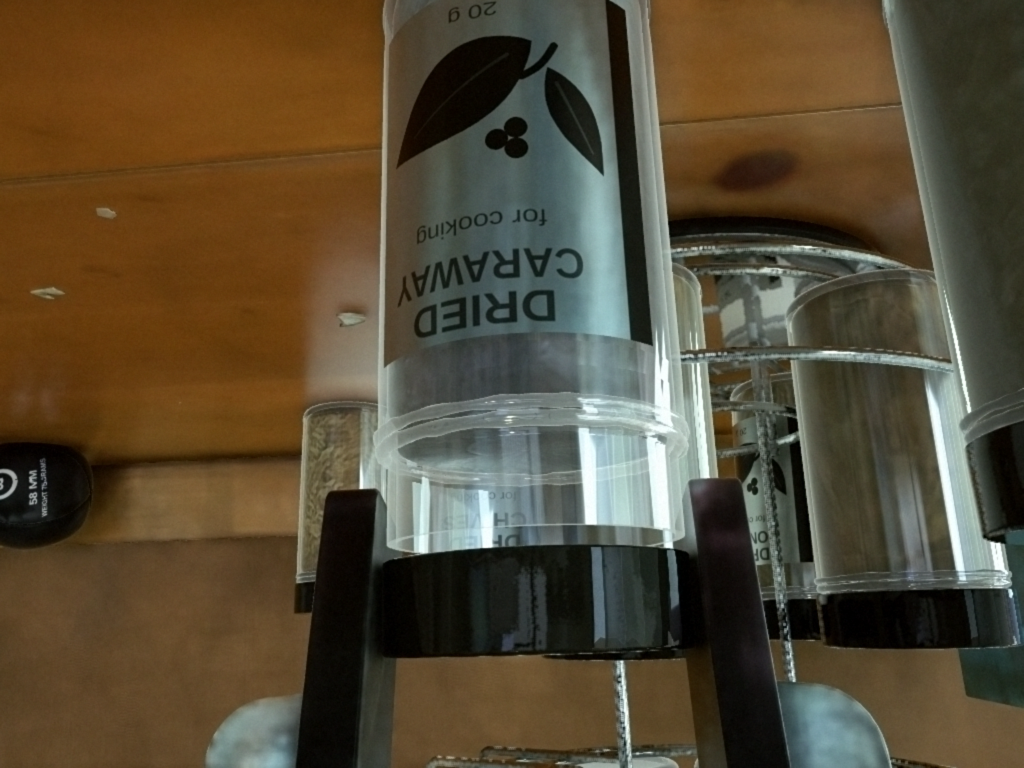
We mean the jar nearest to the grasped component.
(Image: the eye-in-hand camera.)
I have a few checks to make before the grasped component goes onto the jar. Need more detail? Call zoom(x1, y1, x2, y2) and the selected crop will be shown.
zoom(320, 238, 850, 768)
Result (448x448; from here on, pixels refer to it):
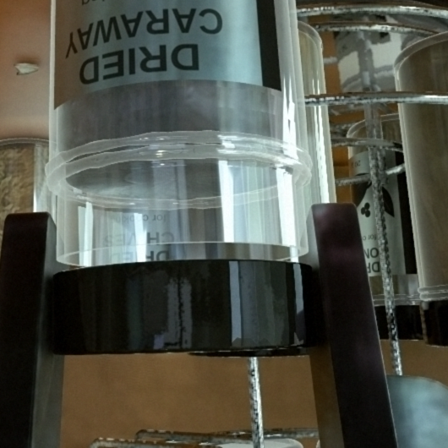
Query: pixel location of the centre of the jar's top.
(181, 257)
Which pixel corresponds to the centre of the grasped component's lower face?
(182, 273)
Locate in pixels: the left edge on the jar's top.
(57, 261)
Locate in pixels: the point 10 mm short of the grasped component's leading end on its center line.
(184, 334)
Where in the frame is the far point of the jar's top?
(182, 268)
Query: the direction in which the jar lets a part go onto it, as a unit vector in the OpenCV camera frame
[-0.03, -0.96, 0.29]
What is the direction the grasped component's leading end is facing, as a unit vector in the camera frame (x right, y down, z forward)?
[-0.03, -0.95, 0.30]
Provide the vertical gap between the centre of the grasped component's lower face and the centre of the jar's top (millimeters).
2
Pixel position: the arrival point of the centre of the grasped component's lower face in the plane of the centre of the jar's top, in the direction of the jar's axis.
(181, 262)
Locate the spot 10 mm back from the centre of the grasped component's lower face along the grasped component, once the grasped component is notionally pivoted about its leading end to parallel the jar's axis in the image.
(184, 334)
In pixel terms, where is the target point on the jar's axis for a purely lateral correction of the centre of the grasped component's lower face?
(182, 268)
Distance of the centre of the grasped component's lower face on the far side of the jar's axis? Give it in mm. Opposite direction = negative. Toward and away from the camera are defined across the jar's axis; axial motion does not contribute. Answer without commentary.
8
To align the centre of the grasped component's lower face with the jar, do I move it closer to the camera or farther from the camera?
Closer
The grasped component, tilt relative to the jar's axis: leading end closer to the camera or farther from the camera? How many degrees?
0.5° farther
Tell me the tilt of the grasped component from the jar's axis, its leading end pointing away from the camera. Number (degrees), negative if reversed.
0.5
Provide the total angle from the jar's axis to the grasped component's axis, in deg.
0.5
